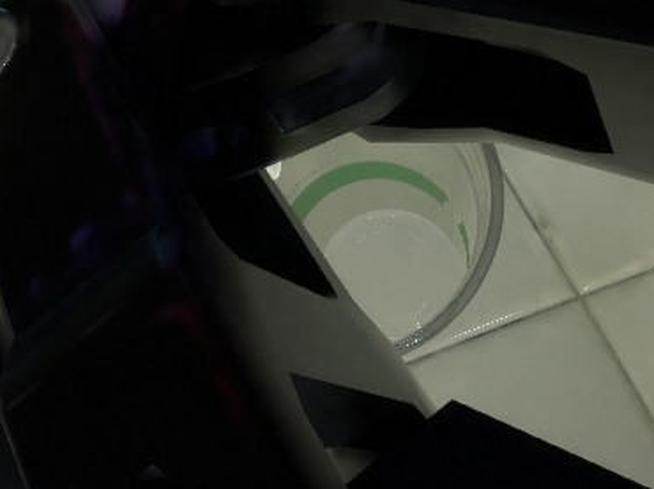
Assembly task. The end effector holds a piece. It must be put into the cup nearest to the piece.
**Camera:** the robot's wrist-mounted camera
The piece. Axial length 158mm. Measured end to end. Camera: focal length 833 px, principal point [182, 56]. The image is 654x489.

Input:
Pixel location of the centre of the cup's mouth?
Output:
[322, 191]
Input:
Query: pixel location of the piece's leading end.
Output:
[272, 179]
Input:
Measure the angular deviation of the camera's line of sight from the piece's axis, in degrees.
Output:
24
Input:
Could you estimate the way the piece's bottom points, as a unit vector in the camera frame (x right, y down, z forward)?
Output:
[0.44, 0.33, 0.84]
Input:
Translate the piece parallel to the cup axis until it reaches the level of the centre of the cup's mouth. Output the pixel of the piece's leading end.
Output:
[308, 220]
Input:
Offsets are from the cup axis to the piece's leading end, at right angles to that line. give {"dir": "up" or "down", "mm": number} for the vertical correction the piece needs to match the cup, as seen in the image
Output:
{"dir": "up", "mm": 7.9}
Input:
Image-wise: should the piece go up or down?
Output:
Up
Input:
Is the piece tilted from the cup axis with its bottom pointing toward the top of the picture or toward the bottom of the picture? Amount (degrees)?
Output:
Unclear from this view: probably between 10° up and 18° down. A closer look or another angle would help.
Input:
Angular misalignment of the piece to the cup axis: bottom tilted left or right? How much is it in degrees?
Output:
Hard to tell from this view: probably between 18° left and 11° right. I'd look again from closer, or from another side.
